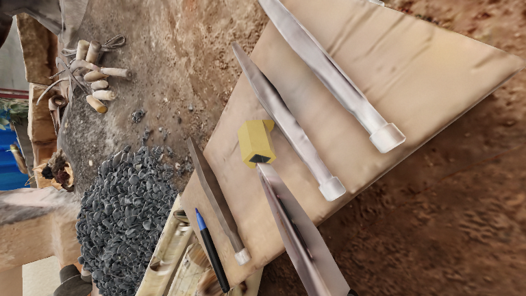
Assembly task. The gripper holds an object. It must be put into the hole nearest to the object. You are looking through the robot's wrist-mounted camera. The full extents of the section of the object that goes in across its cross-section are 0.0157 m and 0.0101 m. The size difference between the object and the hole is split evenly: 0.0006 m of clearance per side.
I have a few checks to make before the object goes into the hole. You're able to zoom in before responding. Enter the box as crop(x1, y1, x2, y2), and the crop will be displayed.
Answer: crop(220, 140, 320, 240)
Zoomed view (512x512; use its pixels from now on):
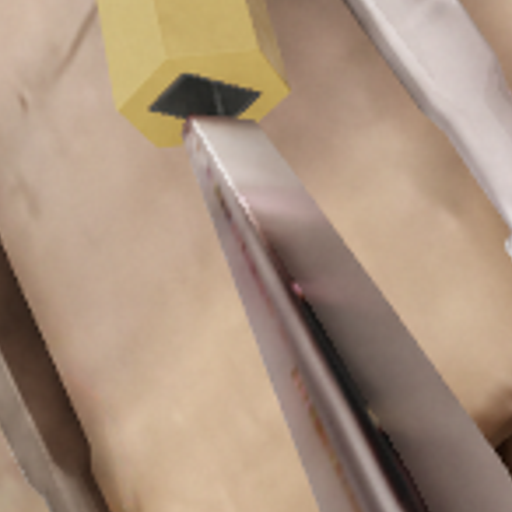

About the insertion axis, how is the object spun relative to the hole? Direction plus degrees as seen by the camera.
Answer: CCW 11°

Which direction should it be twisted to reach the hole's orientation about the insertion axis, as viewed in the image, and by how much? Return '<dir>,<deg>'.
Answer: clockwise,11

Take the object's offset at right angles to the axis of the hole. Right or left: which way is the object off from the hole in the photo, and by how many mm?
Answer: Right, 1 mm

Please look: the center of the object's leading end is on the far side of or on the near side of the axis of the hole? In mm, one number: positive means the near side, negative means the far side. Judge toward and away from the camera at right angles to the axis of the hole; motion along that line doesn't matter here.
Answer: -2

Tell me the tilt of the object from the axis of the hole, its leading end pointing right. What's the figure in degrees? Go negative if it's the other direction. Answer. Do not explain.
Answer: -10

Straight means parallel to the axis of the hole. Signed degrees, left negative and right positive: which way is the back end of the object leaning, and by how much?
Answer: +10°

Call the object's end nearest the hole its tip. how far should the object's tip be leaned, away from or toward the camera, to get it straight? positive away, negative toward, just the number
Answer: -15°

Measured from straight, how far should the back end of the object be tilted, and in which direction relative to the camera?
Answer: 15°, away from the camera

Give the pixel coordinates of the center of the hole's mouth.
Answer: [205, 101]

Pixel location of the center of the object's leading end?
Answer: [217, 124]

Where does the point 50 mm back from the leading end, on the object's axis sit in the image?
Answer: [319, 320]

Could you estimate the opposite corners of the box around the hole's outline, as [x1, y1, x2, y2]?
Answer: [153, 75, 256, 125]

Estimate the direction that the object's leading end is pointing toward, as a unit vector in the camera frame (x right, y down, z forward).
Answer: [-0.32, -0.55, 0.77]

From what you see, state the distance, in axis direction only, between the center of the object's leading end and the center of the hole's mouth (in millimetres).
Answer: 5 mm

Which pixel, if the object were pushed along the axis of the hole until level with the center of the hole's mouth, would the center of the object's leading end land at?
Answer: [212, 104]

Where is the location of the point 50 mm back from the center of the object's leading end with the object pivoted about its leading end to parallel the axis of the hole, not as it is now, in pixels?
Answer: [277, 375]
